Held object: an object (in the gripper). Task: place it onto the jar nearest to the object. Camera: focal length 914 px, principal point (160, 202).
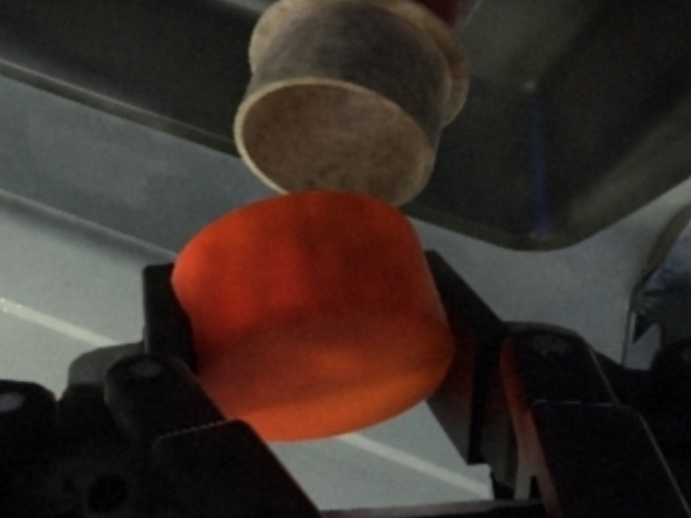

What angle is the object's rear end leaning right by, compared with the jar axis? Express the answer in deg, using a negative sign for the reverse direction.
24

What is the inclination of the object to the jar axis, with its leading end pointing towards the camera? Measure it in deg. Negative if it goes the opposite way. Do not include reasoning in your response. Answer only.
-5

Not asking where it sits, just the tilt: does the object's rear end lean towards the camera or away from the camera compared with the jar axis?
Towards

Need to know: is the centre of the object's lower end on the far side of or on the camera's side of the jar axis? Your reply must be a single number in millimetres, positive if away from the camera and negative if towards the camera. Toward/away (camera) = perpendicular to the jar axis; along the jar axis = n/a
0.1
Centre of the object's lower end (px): (294, 269)
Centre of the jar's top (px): (329, 151)
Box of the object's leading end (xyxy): [171, 189, 418, 335]
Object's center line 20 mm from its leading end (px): (317, 370)
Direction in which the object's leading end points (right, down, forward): [-0.10, -0.77, 0.63]
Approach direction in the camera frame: [0.33, -0.76, 0.56]
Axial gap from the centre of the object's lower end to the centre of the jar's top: 28.1 mm
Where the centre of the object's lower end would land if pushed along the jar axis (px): (330, 152)
